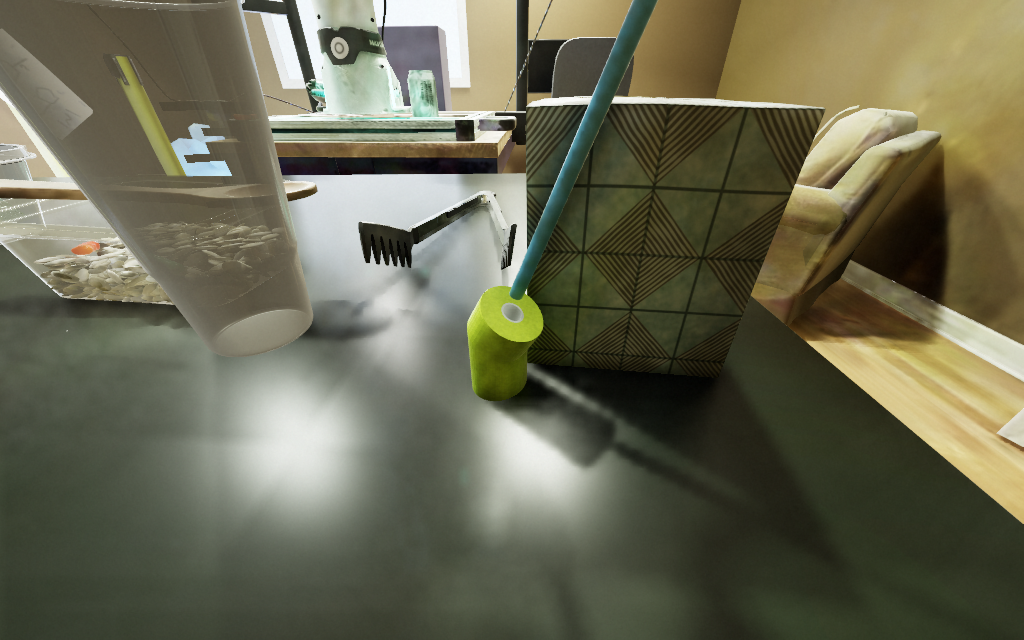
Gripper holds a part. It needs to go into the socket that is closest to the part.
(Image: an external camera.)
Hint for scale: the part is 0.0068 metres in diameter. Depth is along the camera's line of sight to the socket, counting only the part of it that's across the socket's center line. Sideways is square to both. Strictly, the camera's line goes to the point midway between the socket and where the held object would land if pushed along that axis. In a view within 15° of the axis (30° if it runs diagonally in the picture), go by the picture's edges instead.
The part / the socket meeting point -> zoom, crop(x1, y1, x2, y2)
crop(480, 230, 580, 330)
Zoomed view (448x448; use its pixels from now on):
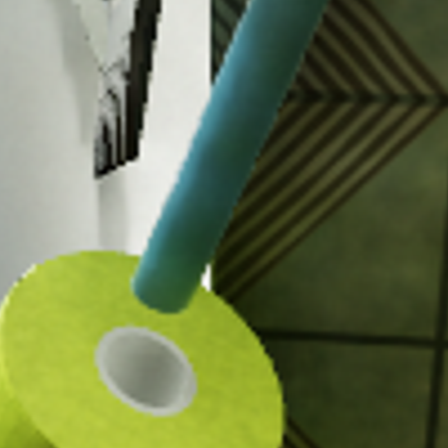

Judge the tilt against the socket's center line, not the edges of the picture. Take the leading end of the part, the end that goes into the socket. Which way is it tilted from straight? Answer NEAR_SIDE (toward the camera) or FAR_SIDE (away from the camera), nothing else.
NEAR_SIDE

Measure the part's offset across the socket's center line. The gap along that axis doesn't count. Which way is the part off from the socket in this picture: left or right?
left

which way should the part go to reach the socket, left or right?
right

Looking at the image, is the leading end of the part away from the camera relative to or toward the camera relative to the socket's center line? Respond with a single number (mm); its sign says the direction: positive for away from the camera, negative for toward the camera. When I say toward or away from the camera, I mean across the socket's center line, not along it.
+4.4

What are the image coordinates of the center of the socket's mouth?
[146, 370]

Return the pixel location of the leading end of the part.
[157, 299]

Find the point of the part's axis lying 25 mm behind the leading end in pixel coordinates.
[247, 94]

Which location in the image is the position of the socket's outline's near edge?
[128, 397]

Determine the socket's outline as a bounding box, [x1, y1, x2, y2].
[104, 333, 187, 407]

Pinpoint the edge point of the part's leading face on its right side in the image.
[186, 314]

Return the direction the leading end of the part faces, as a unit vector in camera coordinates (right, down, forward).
[-0.34, 0.75, 0.57]

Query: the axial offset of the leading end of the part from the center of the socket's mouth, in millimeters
5.2 mm

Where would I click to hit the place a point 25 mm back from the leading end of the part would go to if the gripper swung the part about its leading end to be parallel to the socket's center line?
[267, 134]

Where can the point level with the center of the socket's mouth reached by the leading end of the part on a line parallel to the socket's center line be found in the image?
[138, 329]

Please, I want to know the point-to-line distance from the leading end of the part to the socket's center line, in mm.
5.4 mm
